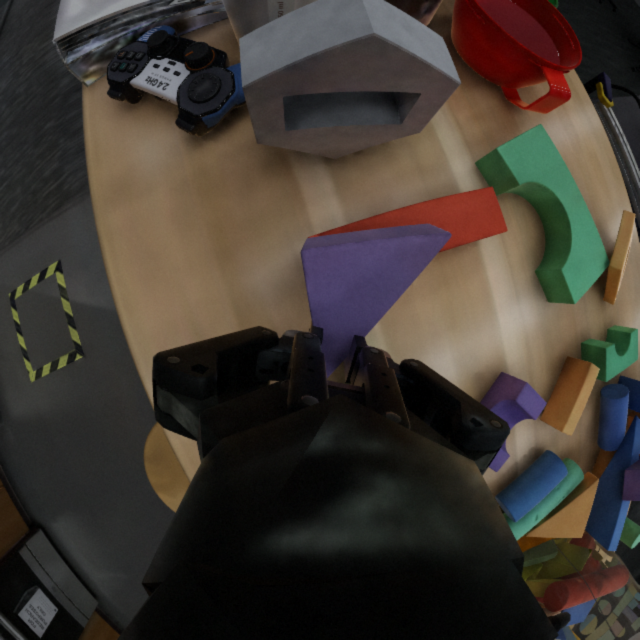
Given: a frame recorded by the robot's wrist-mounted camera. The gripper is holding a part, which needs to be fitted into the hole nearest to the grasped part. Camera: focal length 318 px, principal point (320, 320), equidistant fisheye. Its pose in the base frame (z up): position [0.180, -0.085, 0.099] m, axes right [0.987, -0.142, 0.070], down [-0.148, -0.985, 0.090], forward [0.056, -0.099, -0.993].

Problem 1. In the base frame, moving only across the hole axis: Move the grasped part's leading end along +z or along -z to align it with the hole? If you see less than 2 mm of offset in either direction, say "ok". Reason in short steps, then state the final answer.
Move right ≈ 0.1 mm, along [0.97, 0.00, 0.26]
Move to the far side ≈ 0.1 mm, along [0.26, 0.00, -0.97]
z: 0.1 × 0.26 + 0.1 × -0.97 = -0.1 mm
Answer: ok
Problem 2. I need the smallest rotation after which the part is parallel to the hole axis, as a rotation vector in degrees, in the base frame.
[-17, 0, -2]
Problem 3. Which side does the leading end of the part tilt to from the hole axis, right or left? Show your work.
Leading end at (372, 233)
50 mm back along its center line: (381, 319)
If it were straight, that would be at (385, 327)
The difference has a component of 3.3 px left
At about 1.79 px/mm, that's 3.3 / 1.79 = 1.8 mm
Its back end leans asin(1.8 / 50) = 2° that way, so its leading end points right
Answer: right
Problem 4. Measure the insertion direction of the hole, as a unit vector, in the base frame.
[0.00, 1.00, 0.00]
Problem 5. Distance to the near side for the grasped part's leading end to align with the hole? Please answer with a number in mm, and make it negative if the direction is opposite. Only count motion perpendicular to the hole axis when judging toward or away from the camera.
-0.1
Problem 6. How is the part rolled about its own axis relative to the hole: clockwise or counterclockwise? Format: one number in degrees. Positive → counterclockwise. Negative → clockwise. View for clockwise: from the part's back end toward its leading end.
9
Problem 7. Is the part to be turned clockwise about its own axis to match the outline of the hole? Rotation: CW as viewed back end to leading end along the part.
yes
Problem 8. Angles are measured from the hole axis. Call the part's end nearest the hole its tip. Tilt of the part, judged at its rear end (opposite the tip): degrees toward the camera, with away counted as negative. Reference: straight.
-17°
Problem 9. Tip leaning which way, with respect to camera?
Toward the camera.
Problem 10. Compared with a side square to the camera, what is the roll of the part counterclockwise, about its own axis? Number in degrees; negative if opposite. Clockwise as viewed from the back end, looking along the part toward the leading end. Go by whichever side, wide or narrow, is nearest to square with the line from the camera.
-6
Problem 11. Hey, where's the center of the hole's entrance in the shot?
(349, 110)
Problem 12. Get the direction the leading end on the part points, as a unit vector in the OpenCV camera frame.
[-0.15, -0.91, -0.39]
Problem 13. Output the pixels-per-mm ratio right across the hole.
1.7
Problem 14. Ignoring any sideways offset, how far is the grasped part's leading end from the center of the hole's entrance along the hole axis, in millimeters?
76.1 mm
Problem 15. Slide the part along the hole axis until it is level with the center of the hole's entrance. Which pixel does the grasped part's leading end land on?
(349, 110)
